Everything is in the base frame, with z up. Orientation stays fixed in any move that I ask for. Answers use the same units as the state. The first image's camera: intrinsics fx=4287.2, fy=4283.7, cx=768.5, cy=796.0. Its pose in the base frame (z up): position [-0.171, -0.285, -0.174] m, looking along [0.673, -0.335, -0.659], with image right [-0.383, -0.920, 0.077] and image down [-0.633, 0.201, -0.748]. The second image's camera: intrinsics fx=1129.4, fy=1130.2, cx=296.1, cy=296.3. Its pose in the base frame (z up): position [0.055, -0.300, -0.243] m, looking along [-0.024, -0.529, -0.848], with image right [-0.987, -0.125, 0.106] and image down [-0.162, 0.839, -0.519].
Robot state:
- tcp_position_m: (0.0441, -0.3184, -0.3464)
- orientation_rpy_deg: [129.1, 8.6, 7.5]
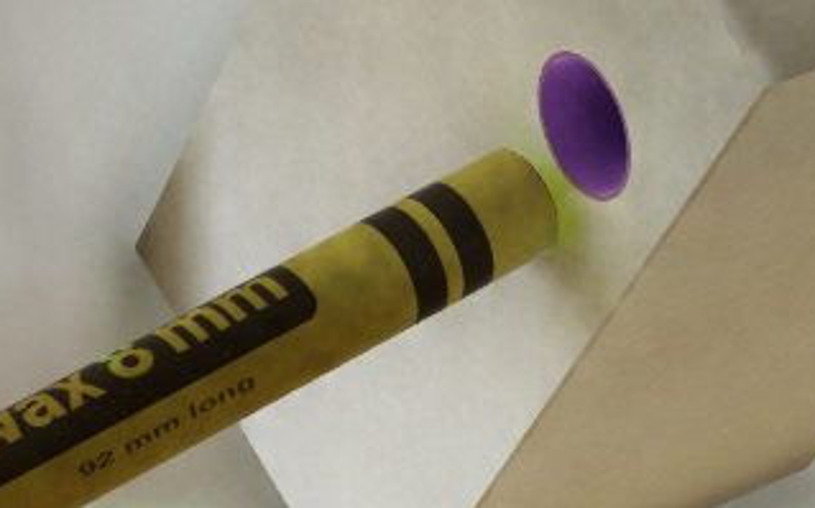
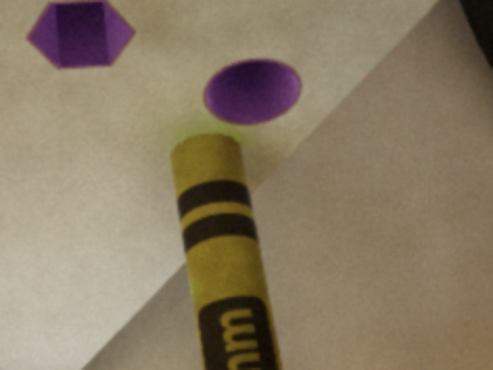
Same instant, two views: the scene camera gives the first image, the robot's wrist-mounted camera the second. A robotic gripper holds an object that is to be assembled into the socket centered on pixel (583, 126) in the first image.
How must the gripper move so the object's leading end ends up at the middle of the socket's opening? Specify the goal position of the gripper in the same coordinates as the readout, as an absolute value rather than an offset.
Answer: (0.0396, -0.3206, -0.3381)
